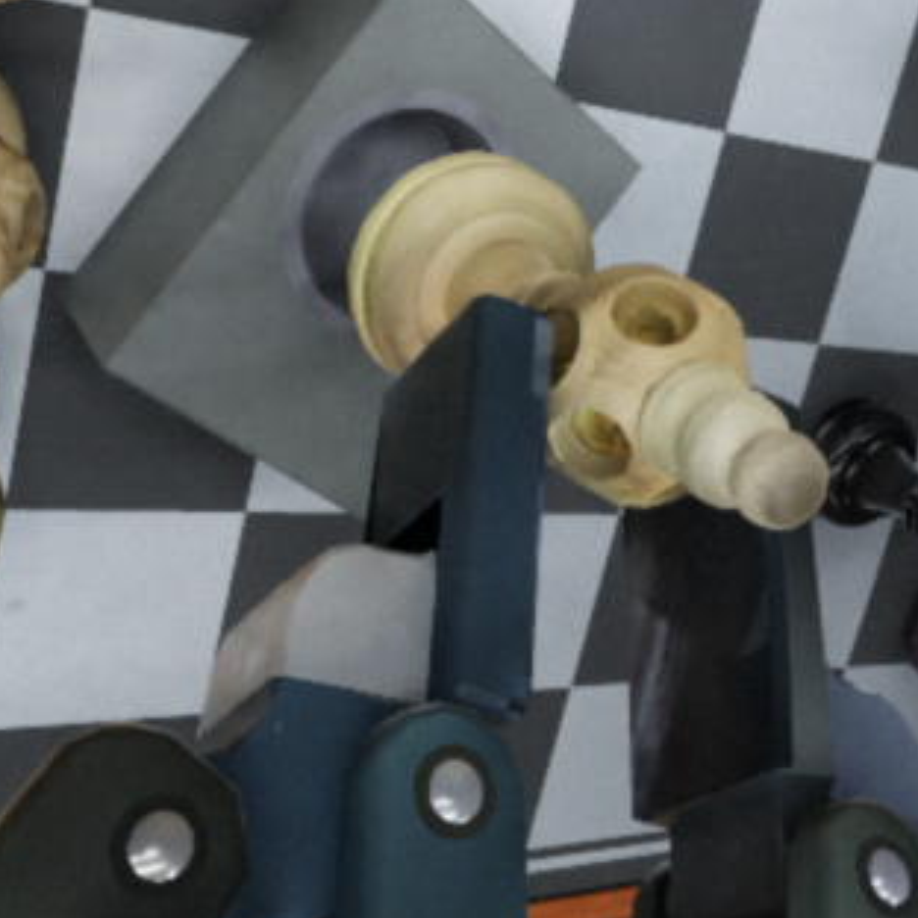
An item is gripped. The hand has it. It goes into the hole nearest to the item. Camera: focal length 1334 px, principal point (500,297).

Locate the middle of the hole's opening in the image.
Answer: (407,220)
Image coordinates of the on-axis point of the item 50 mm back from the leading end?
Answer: (685,415)
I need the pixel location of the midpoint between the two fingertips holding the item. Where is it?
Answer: (585,391)
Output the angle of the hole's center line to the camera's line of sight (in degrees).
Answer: 29 degrees
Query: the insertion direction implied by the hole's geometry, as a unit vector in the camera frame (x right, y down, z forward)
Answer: [-0.46, -0.31, 0.83]
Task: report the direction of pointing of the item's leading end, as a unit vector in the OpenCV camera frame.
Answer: [-0.42, -0.27, 0.87]
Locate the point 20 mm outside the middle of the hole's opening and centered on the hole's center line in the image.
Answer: (470,260)
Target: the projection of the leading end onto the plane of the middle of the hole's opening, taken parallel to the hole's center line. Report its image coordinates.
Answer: (358,203)
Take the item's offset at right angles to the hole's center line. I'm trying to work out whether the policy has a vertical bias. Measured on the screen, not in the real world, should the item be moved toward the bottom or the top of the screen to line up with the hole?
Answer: Bottom
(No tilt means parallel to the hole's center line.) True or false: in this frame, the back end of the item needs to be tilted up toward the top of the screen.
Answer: False
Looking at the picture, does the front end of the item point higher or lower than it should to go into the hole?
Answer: lower
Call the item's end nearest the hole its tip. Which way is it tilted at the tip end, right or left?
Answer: right
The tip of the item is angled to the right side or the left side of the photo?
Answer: It is angled to the right side.
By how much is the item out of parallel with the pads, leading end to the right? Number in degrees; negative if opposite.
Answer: -8
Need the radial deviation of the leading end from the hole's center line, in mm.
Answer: 8.1 mm
